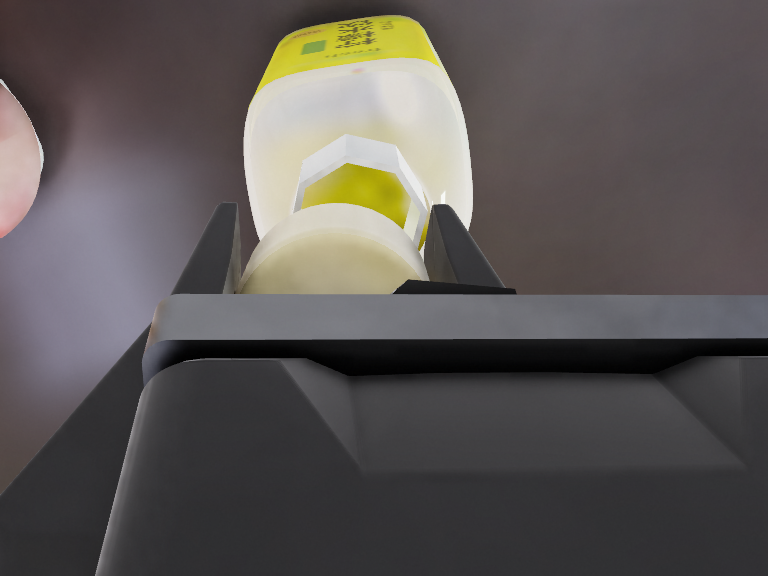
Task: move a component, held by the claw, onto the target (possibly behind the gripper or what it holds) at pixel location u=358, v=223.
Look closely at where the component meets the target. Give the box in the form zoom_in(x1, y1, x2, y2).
zoom_in(160, 80, 560, 480)
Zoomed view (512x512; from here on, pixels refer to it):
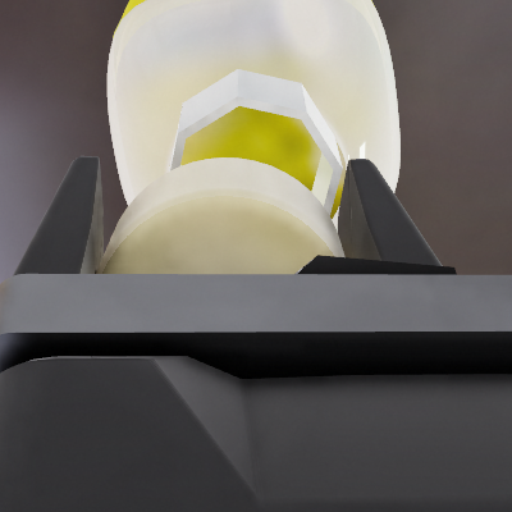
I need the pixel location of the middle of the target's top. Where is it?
(253, 183)
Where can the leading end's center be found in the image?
(225, 275)
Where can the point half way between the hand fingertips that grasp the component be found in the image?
(223, 186)
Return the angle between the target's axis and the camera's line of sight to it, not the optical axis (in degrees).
19
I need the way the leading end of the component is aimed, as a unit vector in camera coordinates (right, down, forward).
[-0.04, -0.28, 0.96]
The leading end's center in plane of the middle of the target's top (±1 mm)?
no
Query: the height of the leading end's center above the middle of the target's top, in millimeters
24.4
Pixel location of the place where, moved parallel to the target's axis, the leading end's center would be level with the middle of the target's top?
(226, 213)
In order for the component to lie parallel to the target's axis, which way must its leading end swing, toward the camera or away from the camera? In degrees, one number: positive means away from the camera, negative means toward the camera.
-7
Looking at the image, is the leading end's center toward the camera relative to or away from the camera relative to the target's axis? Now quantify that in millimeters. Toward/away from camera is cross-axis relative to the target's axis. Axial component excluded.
5.1 mm away
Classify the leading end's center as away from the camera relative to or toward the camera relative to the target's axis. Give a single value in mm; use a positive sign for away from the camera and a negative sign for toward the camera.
5.1
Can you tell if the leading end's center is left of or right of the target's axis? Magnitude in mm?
4.4 mm left
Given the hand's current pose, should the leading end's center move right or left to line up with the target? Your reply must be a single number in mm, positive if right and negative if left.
4.4
